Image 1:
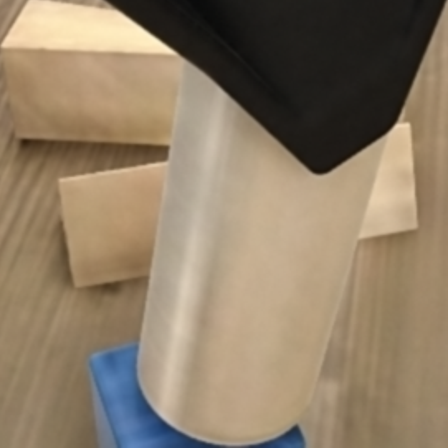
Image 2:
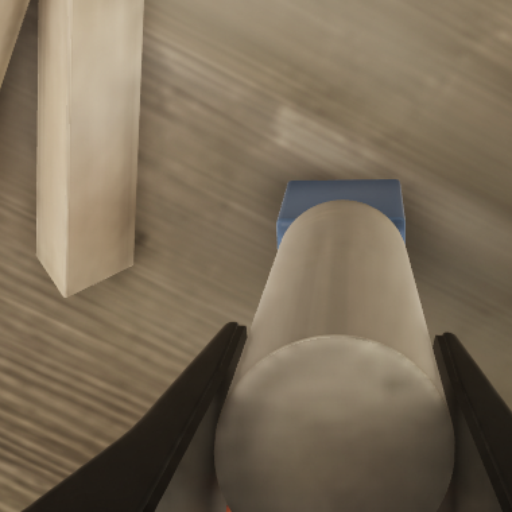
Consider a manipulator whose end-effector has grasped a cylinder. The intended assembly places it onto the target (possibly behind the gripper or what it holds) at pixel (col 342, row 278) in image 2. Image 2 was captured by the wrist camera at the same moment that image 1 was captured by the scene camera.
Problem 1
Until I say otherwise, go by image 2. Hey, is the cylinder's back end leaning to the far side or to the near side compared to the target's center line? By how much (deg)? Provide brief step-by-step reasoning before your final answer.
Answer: If it were straight, the cylinder would be seen about 24° from end-on
It's seen about 15° from end-on
Its back end leans 24 - 15 = 9° to the near side, so its leading end points to the far side
=> near side, 9°
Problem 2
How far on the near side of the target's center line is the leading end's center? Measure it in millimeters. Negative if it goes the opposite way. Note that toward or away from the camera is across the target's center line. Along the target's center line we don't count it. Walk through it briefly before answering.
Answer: Image 2: leading end at [342, 264], target at [342, 278]
Image 1: leading end at [225, 372], target at [194, 395]
Let g be the gap along the axis, d the offset away from image 2's camera, and s the offset to the right in image 2
s ≈ -0.1 mm
In image 2 it looks -3.2 mm out along the axis: 0.42 g + 0.91 d = -3.2
In image 1 it looks 3.5 mm out along the axis: 0.6 g - 0.17 d - 0.78 s = 3.5
Solving: g = 4.2 mm, d = -5.4 mm
=> 5.4
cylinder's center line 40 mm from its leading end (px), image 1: [265, 191]
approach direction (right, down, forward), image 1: [0.00, 0.76, 0.65]
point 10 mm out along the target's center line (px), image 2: [340, 298]
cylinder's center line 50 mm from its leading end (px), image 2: [339, 341]
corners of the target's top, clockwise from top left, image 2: [275, 220], [406, 218], [405, 335], [279, 336]
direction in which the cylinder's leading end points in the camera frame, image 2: [-0.04, -0.09, 0.99]
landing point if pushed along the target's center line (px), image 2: [342, 256]
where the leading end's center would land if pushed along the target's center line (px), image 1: [225, 388]
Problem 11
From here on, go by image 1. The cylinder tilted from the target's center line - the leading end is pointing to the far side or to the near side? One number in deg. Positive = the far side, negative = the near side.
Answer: -2
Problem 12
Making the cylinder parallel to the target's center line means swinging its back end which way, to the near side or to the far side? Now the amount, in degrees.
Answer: near side, 2°
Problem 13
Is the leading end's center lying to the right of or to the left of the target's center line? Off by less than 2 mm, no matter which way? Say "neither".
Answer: right
